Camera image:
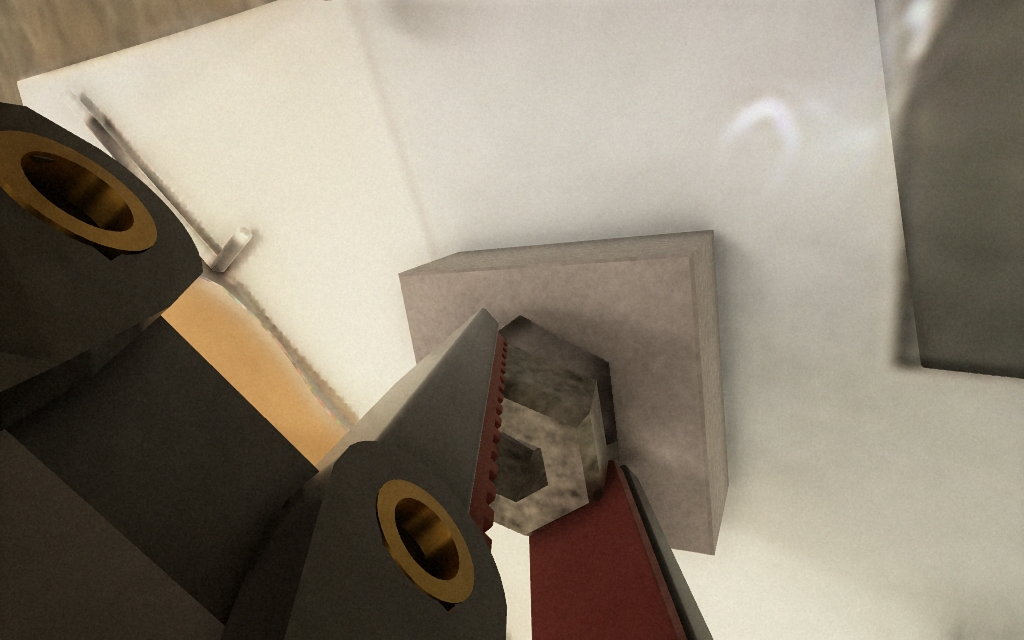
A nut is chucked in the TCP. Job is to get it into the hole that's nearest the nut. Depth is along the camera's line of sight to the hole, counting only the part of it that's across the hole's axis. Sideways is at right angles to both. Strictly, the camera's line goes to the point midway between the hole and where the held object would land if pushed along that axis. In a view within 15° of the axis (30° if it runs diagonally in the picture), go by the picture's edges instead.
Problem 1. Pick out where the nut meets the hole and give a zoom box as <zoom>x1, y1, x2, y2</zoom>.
<zoom>330, 240, 680, 590</zoom>
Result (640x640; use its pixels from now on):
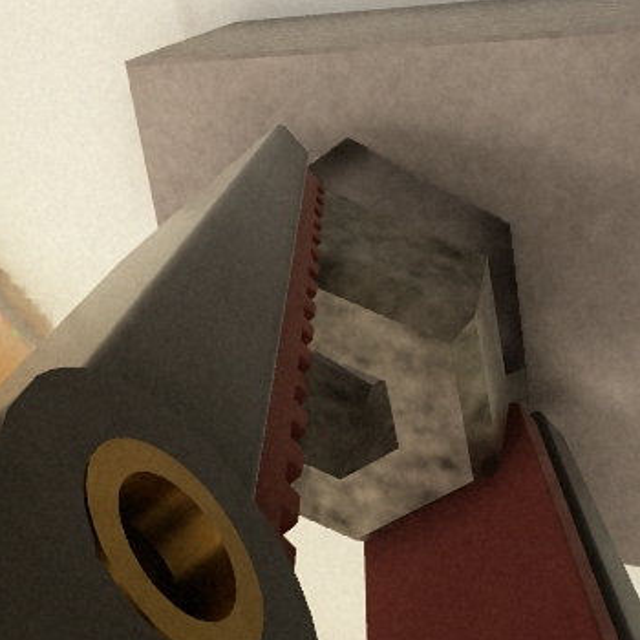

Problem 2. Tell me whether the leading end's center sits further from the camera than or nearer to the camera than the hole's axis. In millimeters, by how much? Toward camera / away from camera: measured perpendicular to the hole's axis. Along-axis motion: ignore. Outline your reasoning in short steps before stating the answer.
Leading end at (359,326), hole at (372,302)
Gap along the axis ≈ 7.9 mm
Pushed straight in, it lands at (388,296)
Its miss has a component of 15.6 px nearer to the camera
Scale that way ≈ 7.17 px/mm
Offset = 15.6 / 7.17 = 2.2 mm
So: nearer, 2.2 mm

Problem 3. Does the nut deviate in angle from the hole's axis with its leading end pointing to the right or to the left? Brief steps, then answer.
Leading end at (359,326)
10 mm back along its center line: (339,381)
If it were straight, that would be at (318,370)
The difference has a component of 22.6 px to the right
At about 10.17 px/mm, that's 22.6 / 10.17 = 2.2 mm
Its rear end leans asin(2.2 / 10) = 13° that way, so its leading end points to the left
So: left

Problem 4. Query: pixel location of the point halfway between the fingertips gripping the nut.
(343,365)

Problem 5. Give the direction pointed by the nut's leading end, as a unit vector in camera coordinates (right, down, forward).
[0.23, -0.39, 0.89]

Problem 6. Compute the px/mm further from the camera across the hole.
7.1
